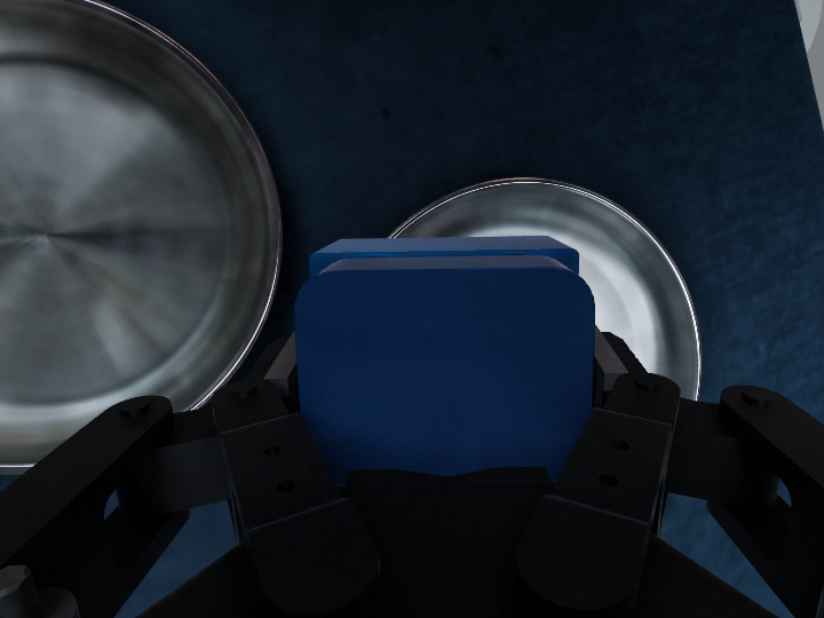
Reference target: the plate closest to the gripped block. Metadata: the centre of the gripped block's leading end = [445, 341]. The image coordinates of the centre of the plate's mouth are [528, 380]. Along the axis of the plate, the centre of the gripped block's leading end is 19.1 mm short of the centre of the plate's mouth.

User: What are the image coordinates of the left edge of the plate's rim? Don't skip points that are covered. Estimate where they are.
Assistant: [333, 392]
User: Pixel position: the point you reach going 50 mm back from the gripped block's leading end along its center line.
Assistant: [446, 404]
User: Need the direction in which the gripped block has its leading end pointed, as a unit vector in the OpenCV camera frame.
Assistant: [0.00, -0.16, 0.99]
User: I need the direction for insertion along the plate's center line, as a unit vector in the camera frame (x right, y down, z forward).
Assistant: [-0.24, -0.06, 0.97]
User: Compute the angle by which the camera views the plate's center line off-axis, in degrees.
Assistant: 26°
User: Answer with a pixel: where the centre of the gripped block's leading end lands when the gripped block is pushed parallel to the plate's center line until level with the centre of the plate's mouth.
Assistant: [432, 331]
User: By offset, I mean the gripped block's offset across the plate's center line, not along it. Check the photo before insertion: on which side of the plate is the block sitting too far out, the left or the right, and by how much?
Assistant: The left, 34 mm
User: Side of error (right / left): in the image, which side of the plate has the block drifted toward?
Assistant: Left
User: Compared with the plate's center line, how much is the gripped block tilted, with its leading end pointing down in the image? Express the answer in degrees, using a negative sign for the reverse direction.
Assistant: -5
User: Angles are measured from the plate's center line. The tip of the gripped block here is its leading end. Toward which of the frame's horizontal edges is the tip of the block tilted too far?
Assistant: Toward the top edge
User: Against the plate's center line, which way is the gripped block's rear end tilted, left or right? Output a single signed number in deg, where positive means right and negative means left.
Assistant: -14
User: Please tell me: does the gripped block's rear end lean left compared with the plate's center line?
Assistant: yes
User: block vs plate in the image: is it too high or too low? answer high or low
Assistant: high
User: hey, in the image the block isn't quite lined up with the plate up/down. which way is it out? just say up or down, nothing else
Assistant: up
